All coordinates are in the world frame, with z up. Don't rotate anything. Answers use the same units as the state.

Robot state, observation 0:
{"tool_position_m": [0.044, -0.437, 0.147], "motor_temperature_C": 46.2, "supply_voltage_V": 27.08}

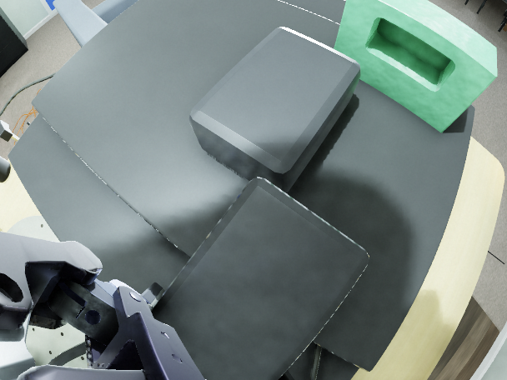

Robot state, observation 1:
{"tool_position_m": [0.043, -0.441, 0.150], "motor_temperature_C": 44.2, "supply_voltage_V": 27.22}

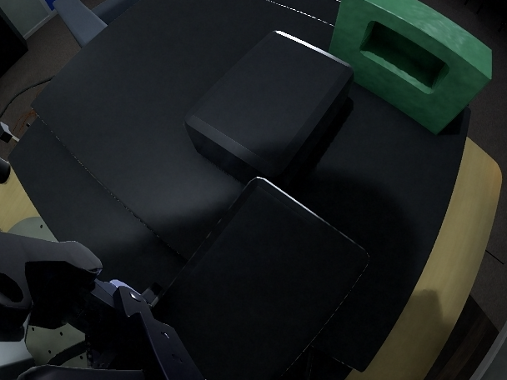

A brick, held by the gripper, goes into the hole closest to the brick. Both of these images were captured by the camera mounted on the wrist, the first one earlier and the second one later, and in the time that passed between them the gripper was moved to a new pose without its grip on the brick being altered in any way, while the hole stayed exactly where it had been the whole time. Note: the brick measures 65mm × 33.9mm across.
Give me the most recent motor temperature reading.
44.2 C
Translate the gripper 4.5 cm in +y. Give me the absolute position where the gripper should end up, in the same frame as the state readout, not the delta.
[0.043, -0.396, 0.150]
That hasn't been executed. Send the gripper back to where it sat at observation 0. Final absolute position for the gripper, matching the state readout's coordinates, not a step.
[0.044, -0.437, 0.147]
